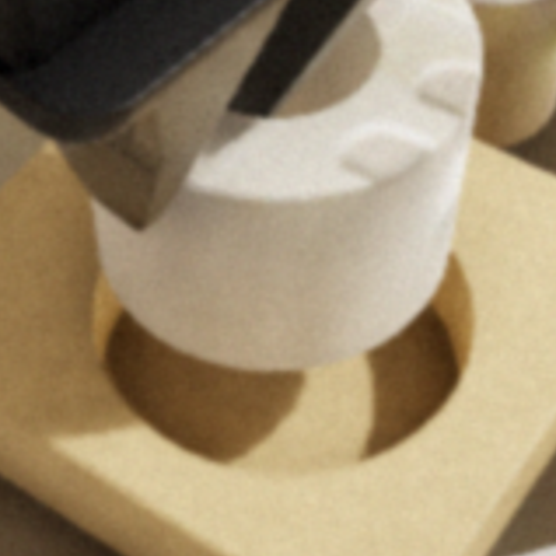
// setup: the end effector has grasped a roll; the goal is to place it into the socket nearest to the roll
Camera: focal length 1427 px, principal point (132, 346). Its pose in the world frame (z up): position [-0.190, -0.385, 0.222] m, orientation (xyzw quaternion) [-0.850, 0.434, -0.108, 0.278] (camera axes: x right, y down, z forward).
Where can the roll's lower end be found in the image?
(272, 226)

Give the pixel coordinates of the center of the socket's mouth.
(281, 308)

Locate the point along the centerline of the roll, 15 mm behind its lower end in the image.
(273, 167)

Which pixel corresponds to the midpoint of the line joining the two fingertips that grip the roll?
(172, 176)

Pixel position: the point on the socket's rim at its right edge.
(474, 315)

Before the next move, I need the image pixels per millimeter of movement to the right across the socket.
5.9

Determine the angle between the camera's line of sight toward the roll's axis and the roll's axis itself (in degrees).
40

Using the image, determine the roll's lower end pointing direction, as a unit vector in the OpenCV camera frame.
[0.07, 0.57, 0.82]

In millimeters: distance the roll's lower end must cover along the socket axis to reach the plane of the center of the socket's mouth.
7.1 mm

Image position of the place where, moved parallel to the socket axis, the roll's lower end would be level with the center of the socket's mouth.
(271, 252)

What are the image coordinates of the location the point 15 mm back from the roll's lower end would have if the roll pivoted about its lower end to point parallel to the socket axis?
(274, 167)

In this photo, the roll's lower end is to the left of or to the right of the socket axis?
left

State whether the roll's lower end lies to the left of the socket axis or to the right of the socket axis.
left

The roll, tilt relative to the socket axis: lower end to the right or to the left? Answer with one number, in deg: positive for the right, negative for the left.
1

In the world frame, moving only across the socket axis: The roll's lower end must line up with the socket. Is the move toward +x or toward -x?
-x

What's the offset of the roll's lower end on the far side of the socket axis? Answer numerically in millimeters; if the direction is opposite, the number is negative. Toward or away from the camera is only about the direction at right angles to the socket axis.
12.1

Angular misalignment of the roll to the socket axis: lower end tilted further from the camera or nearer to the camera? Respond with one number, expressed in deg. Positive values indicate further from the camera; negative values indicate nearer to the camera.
-1

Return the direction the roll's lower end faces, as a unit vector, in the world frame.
[0.00, -0.01, -1.00]

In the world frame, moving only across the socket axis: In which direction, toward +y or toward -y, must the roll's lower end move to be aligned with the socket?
-y

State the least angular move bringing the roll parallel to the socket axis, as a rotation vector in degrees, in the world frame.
[1, 0, 0]

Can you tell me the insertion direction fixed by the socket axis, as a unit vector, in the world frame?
[0.00, 0.00, -1.00]
